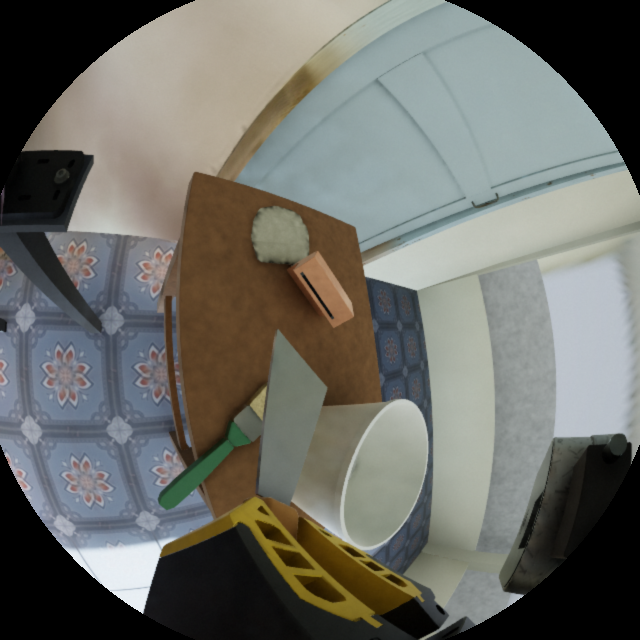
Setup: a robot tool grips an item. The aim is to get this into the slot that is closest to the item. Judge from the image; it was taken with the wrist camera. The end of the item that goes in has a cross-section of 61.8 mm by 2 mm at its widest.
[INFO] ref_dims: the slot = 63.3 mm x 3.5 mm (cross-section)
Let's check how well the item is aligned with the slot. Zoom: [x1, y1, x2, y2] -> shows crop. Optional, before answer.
[120, 210, 510, 600]
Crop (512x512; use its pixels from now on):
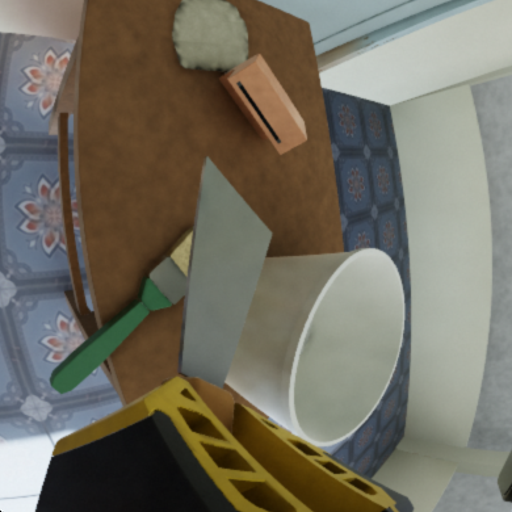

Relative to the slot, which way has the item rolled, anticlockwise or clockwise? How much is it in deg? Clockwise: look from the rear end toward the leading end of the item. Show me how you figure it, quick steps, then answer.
Across its leading end, its midline runs from [205, 156] to [271, 233]
Matched to the slot, that would run from [205, 156] to [271, 233]
So it's rolled about 0°
So: 0°

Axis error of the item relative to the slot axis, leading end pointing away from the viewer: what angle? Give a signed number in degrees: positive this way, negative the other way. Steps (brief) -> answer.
If it were straight, the item would be seen about 36° from end-on
It's seen about 40° from end-on
Its rear end leans 40 - 36 = 4° away from the viewer, so its leading end points toward the viewer
So: -4

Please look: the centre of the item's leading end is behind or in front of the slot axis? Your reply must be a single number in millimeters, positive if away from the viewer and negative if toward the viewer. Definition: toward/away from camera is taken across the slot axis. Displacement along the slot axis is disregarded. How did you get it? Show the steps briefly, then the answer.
Leading end at [240, 198], slot at [259, 113]
Gap along the axis ≈ 137.3 mm
Pushed straight in, it lands at [258, 113]
Its miss has a component of 0.2 px away from the viewer
Scale that way ≈ 1.0 px/mm
Offset = 0.2 / 1.0 = 0.2 mm
So: 0.2
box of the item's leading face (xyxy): [204, 155, 272, 233]
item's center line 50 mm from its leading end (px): [224, 272]
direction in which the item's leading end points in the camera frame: [0.08, -0.49, 0.87]
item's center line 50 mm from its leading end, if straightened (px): [226, 266]
